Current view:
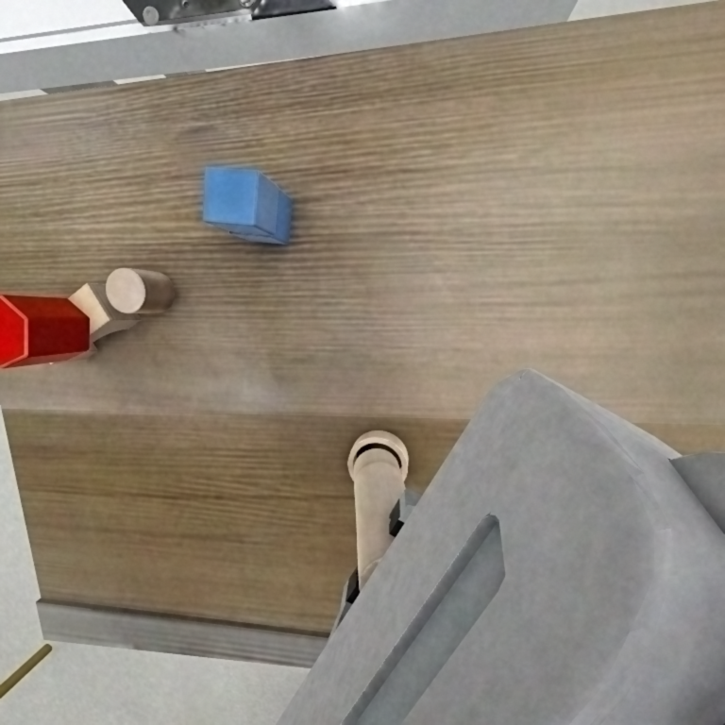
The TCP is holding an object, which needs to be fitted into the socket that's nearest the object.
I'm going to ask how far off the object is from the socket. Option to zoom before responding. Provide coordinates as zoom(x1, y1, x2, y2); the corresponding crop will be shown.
zoom(280, 390, 470, 580)
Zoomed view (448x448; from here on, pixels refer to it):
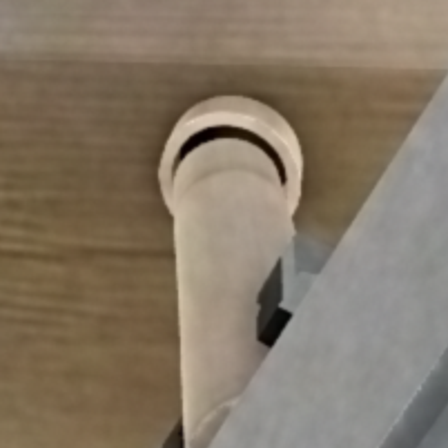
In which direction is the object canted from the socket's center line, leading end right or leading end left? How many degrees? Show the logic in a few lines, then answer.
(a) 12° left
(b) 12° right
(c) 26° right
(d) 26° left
Leading end at [226, 186]
50 mm back along its center line: [245, 309]
If it were straight, that would be at [199, 289]
The difference has a component of 49.7 px right
At about 4.69 px/mm, that's 49.7 / 4.69 = 10.6 mm
Its tail end leans asin(10.6 / 50) = 12° that way, so its leading end points left
So: a
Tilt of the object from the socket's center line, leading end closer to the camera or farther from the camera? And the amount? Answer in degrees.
closer, 2°
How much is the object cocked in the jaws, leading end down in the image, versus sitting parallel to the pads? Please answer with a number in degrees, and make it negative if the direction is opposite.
-1
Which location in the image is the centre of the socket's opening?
[228, 180]
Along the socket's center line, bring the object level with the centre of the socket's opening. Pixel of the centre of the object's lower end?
[229, 174]
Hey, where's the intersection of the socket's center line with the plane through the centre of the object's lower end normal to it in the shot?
[225, 192]
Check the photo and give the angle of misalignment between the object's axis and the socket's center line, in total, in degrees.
12°
